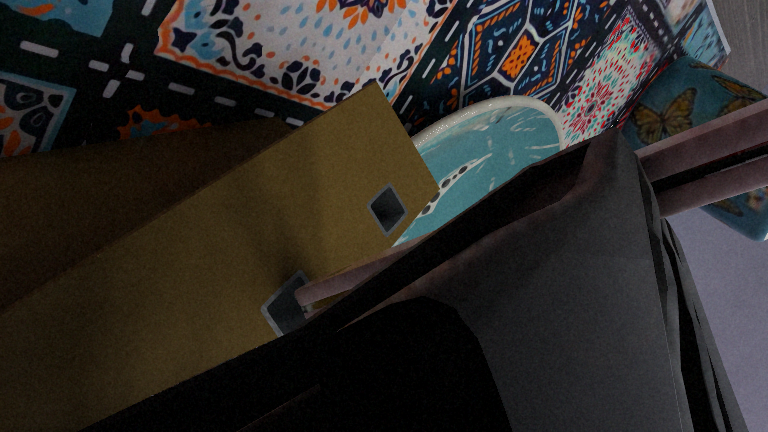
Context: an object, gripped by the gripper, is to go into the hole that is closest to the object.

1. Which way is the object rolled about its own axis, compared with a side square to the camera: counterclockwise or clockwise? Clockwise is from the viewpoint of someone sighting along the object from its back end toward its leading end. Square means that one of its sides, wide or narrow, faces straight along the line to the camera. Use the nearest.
counterclockwise
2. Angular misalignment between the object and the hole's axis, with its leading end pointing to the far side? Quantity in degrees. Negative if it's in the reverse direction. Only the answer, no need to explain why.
8
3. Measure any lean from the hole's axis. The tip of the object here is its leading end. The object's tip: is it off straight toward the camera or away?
Away, by 8°.
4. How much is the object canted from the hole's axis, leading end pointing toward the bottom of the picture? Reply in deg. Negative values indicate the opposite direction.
-1
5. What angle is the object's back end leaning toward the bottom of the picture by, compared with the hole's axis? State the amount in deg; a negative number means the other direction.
1
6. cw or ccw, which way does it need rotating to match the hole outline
ccw
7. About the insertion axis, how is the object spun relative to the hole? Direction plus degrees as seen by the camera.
CW 12°
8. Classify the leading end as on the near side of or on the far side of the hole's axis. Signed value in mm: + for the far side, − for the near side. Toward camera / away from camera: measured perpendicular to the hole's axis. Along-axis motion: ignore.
3.6
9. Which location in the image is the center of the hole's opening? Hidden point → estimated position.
[294, 308]
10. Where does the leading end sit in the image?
[312, 301]
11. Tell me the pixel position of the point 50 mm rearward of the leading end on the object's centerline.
[515, 229]
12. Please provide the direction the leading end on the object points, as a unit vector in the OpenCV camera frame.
[-0.68, 0.31, 0.67]
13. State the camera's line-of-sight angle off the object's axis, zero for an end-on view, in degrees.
39 degrees
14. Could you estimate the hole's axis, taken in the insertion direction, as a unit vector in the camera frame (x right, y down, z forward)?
[-0.75, 0.34, 0.57]
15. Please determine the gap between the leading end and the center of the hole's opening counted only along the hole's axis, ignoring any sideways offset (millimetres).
1.8 mm
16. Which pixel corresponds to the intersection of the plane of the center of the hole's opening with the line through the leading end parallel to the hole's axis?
[306, 303]
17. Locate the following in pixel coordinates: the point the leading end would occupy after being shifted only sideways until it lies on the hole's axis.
[300, 305]
